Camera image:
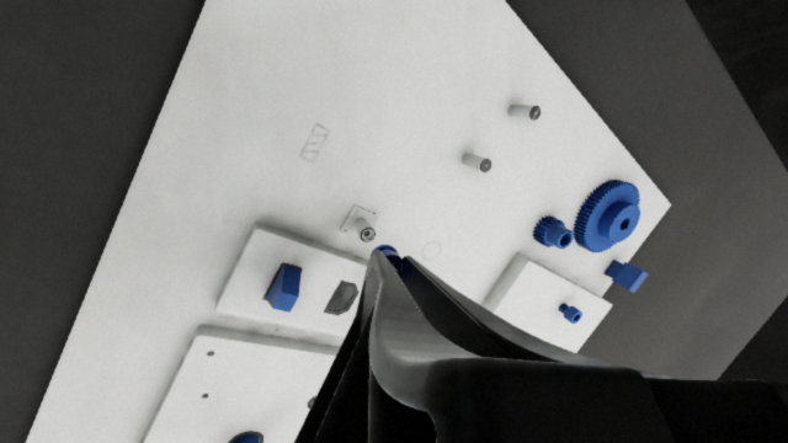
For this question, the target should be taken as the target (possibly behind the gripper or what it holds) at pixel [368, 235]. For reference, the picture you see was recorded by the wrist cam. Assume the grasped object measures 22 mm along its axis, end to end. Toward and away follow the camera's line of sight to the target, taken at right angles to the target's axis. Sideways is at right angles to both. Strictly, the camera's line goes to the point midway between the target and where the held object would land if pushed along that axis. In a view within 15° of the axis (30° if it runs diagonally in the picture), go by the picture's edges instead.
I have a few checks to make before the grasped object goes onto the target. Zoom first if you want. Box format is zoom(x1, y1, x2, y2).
zoom(320, 200, 450, 330)
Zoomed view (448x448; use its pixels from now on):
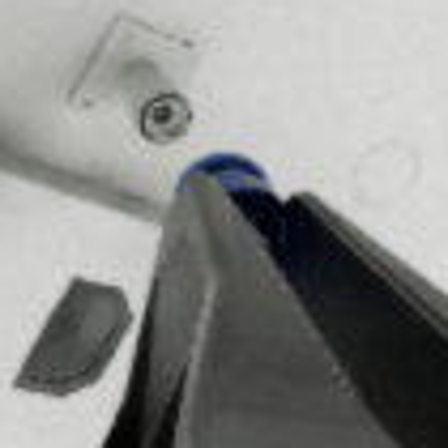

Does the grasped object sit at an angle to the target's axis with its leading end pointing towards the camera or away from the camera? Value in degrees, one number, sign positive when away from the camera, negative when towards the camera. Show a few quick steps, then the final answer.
Leading end at (221,198)
10 mm back along its center line: (237,222)
If it were straight, that would be at (246,233)
The difference has a component of 13.0 px towards the camera
At about 5.86 px/mm, that's 13.0 / 5.86 = 2.2 mm
Its back end leans asin(2.2 / 10) = 13° that way, so its leading end points away from the camera
=> 13

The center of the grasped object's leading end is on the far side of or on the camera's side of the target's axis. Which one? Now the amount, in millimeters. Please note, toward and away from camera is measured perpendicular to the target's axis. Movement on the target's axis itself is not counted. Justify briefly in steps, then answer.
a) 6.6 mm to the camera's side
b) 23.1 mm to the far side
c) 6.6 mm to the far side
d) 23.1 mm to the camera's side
Leading end at (221,198), target at (166,120)
Gap along the axis ≈ 15.6 mm
Pushed straight on, it lands at (187,150)
Its miss has a component of 36.1 px away from the camera
Scale that way ≈ 5.49 px/mm
Offset = 36.1 / 5.49 = 6.6 mm
=> c

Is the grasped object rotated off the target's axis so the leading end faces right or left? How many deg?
1° right
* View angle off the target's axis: 31°
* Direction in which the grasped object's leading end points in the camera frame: [-0.25, -0.22, 0.94]
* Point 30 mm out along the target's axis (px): (236,218)
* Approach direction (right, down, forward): [-0.37, -0.38, 0.85]
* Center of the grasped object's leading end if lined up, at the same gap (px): (199,166)
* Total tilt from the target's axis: 13°
